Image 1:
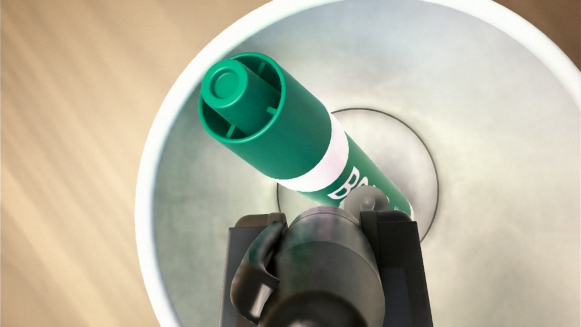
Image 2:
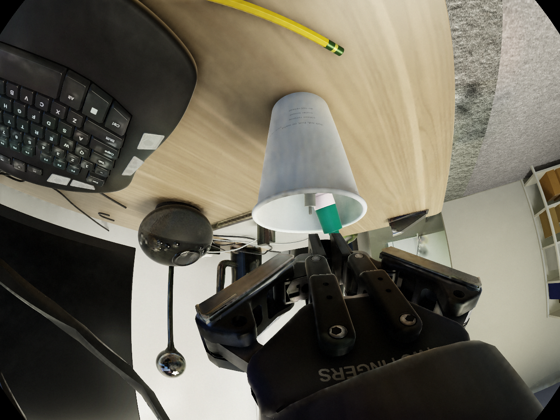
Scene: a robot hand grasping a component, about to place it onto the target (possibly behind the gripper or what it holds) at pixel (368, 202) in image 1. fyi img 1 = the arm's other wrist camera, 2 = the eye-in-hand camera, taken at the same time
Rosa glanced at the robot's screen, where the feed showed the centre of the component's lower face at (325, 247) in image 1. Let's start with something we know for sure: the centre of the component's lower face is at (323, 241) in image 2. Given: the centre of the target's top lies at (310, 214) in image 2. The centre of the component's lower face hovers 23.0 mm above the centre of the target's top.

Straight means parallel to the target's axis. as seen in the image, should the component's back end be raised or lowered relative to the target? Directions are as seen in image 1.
it should be lowered.

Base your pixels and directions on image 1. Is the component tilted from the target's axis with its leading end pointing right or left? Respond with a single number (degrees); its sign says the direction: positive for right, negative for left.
-1

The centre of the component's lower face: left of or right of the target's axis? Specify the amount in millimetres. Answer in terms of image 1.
left, 7.2 mm

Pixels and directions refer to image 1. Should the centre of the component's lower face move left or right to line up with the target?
right

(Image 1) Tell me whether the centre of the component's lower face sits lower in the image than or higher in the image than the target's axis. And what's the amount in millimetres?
lower, 4.7 mm

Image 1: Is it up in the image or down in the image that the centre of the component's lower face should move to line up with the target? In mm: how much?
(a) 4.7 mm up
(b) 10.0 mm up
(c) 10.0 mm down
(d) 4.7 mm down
a
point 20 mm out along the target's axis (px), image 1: (374, 213)
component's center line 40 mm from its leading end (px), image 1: (317, 311)
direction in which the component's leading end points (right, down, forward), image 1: [0.08, 0.01, 1.00]
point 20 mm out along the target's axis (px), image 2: (312, 239)
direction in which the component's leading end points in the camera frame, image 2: [-0.02, -0.94, 0.34]
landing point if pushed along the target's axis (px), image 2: (320, 212)
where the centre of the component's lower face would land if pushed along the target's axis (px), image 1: (329, 227)

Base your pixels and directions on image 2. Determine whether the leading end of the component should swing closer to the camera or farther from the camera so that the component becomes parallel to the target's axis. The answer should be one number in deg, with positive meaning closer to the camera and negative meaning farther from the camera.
-2

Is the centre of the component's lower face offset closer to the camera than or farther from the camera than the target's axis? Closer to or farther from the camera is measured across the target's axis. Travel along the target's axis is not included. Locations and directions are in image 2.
closer

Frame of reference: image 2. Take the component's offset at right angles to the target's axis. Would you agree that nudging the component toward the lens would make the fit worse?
Yes
